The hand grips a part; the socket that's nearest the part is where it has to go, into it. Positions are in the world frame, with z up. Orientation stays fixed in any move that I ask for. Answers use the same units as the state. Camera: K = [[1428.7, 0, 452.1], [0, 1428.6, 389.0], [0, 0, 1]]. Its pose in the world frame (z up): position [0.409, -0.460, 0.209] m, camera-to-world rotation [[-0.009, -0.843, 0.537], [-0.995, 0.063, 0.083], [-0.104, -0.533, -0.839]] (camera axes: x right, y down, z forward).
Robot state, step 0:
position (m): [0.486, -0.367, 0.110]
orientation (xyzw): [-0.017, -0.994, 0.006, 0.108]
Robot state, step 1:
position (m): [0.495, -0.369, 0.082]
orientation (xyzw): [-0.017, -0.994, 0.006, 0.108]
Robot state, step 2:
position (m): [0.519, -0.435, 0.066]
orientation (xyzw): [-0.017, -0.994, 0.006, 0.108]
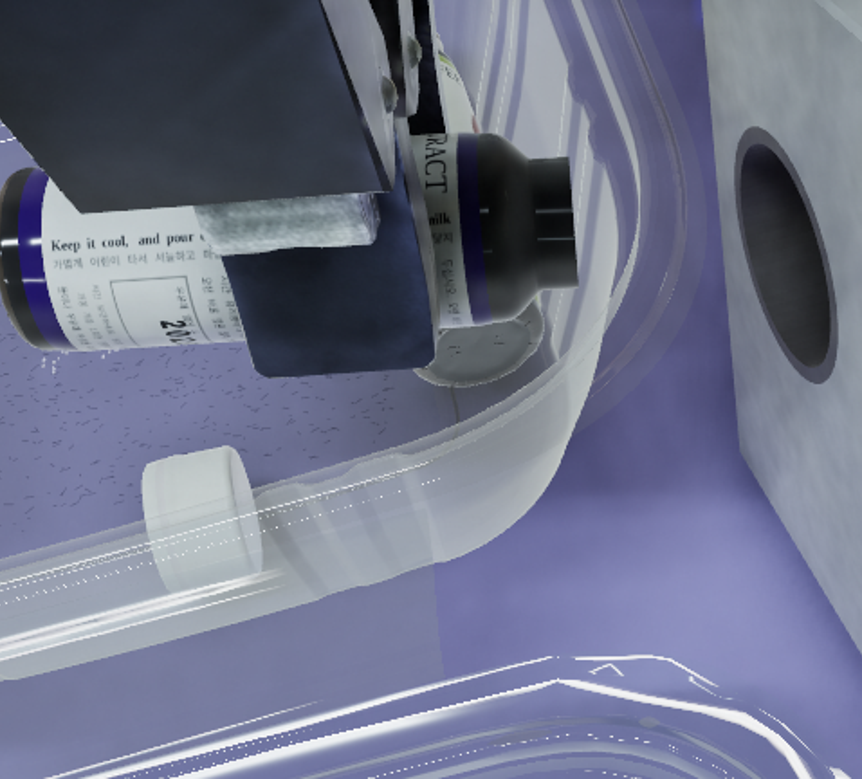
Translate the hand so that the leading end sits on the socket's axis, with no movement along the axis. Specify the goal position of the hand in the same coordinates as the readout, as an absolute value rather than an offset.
[0.513, -0.436, 0.056]
